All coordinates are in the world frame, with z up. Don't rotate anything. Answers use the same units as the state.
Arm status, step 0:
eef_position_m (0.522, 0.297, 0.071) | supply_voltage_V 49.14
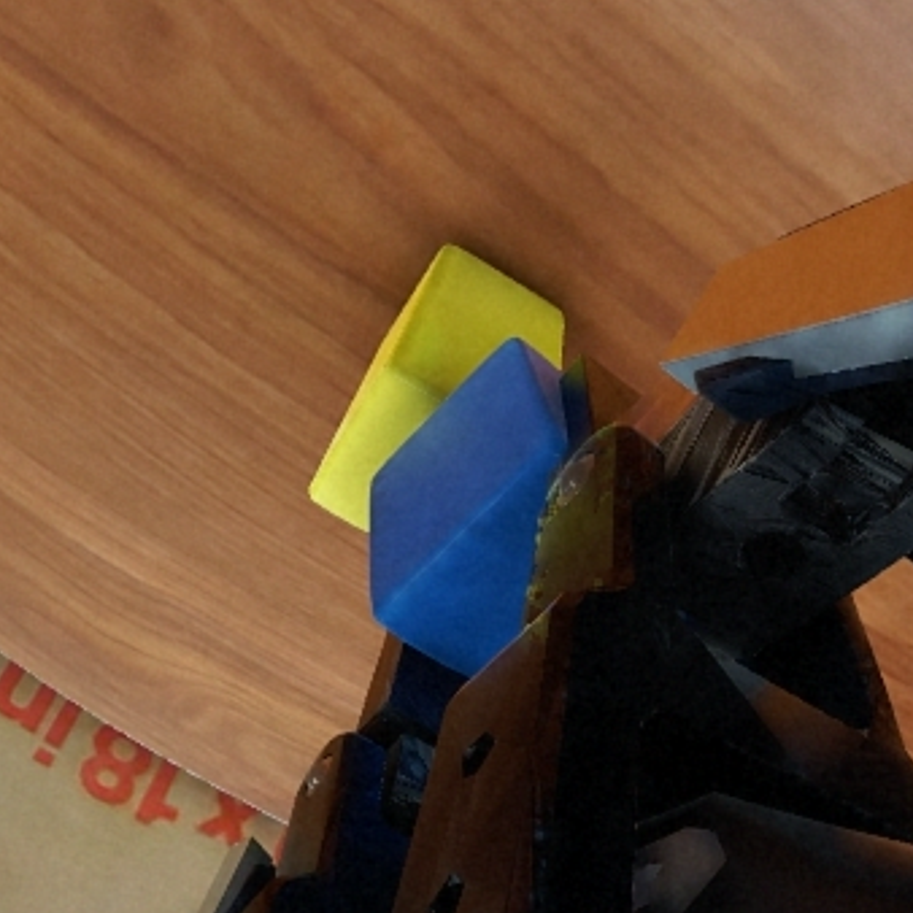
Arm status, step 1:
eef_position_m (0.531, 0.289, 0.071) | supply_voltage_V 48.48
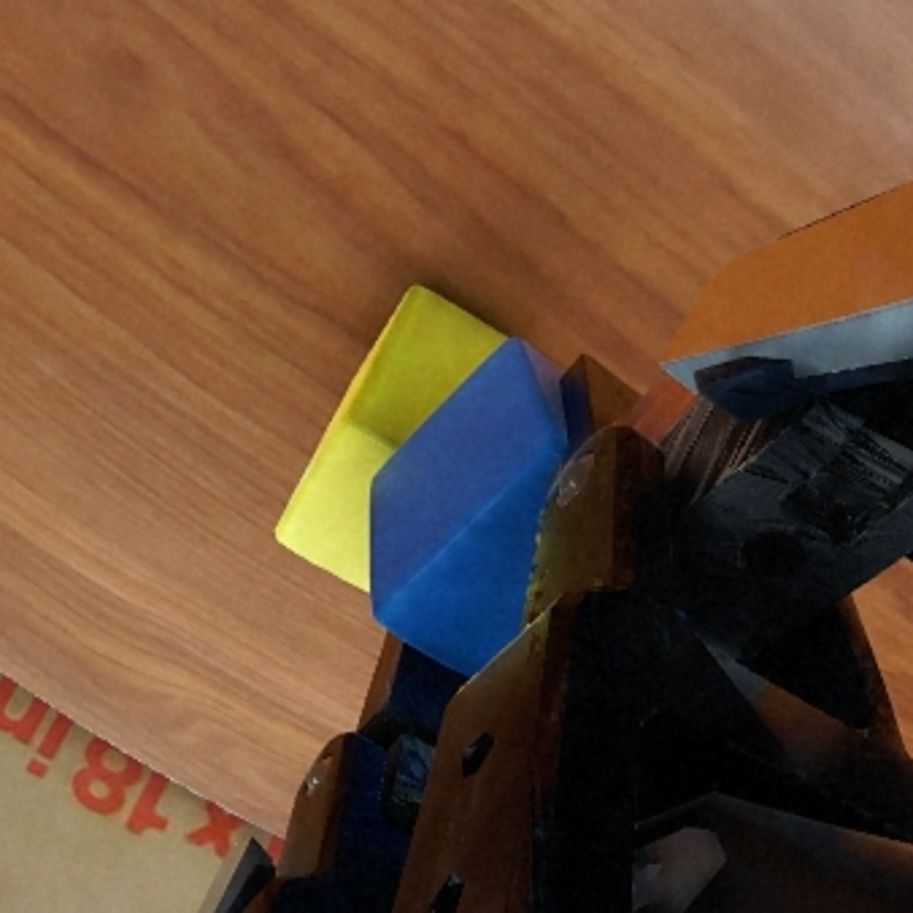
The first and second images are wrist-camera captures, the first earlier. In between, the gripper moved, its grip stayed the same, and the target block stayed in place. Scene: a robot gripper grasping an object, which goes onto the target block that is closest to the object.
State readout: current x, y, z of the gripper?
(0.531, 0.289, 0.071)
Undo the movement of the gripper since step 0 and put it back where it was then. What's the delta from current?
(-0.009, 0.008, 0.000)
